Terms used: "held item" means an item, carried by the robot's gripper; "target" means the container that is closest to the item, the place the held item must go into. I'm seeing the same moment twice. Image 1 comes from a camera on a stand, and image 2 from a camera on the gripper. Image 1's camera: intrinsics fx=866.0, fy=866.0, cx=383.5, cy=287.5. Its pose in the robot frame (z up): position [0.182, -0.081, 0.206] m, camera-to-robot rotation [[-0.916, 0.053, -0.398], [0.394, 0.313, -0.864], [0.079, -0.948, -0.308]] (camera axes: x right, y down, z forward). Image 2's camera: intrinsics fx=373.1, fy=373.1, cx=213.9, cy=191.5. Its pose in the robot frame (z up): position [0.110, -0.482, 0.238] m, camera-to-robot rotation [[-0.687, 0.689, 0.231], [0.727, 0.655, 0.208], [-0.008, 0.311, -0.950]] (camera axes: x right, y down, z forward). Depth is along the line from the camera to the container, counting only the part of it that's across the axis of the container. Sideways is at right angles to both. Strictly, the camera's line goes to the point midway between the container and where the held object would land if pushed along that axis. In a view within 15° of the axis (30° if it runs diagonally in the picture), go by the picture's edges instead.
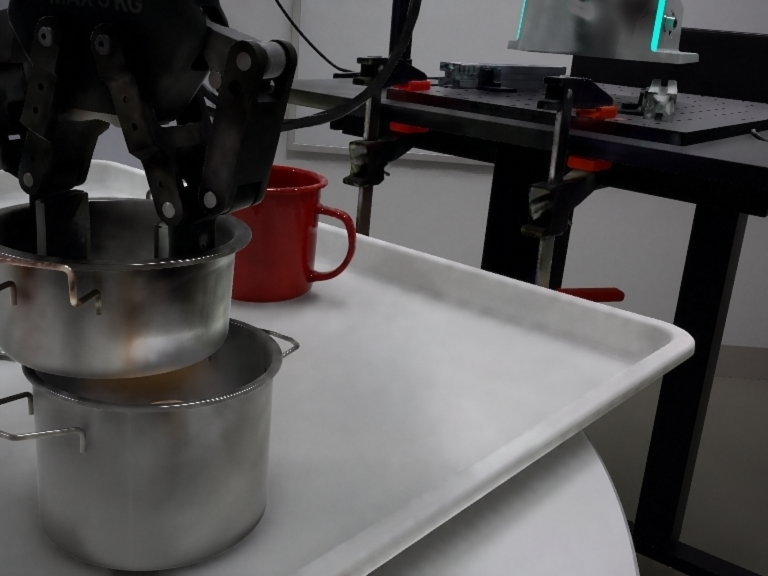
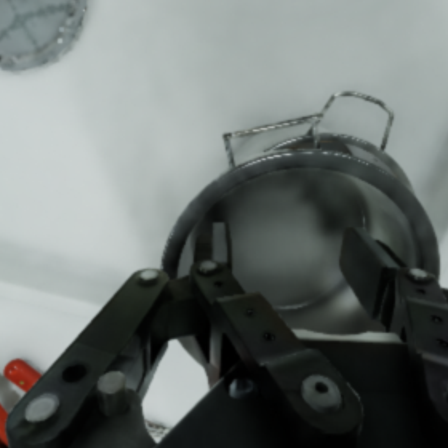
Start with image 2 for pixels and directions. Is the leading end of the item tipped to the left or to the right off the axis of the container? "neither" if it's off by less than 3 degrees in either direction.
neither
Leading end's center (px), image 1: (116, 338)
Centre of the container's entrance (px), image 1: (156, 351)
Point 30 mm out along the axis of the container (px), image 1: (156, 277)
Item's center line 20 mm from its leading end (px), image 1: (115, 289)
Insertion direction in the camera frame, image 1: [-0.08, 0.95, 0.31]
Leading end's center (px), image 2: (279, 236)
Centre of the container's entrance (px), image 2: (317, 233)
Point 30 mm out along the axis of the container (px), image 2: (336, 264)
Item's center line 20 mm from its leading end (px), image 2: (286, 255)
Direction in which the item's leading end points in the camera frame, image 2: [0.01, -0.30, 0.95]
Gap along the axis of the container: 0.2 cm
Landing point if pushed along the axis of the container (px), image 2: (278, 234)
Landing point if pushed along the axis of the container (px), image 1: (116, 342)

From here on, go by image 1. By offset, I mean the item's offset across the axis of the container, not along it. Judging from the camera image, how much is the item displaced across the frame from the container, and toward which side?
15 mm toward the left

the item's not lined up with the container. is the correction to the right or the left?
to the right
